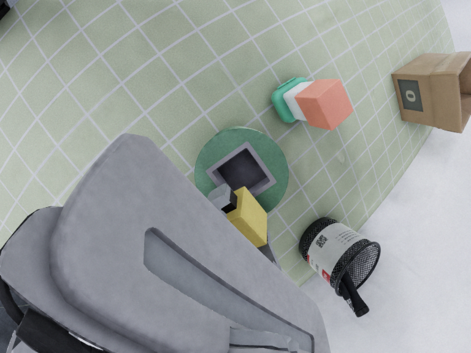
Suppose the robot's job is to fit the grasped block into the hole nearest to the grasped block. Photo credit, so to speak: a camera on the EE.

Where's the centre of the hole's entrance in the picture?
[241, 176]
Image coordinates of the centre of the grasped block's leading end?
[238, 208]
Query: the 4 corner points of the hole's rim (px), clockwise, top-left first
[211, 172], [246, 147], [270, 181], [236, 204]
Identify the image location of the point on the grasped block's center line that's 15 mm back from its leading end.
[236, 220]
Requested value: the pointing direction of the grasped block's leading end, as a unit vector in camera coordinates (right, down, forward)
[0.13, -0.56, 0.82]
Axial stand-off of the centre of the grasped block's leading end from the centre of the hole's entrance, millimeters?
Unclear from nearly end-on: about 0 to 17 mm. A side view would settle it.
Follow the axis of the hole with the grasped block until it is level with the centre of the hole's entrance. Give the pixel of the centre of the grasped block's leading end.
[239, 204]
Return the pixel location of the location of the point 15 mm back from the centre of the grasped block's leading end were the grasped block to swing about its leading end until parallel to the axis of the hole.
[237, 215]
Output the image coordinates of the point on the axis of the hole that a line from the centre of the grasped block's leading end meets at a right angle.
[240, 179]
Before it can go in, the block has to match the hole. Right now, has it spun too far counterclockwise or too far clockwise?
clockwise
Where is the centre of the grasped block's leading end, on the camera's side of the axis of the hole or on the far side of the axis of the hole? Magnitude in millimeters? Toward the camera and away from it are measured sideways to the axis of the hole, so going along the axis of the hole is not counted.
24.6 mm to the far side
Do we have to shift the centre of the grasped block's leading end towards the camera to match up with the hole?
Yes
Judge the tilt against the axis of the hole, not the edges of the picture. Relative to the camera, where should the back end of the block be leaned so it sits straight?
Toward the camera
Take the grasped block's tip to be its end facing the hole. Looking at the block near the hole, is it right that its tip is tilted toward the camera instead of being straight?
Yes
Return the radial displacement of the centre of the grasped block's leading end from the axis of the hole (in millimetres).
24.7
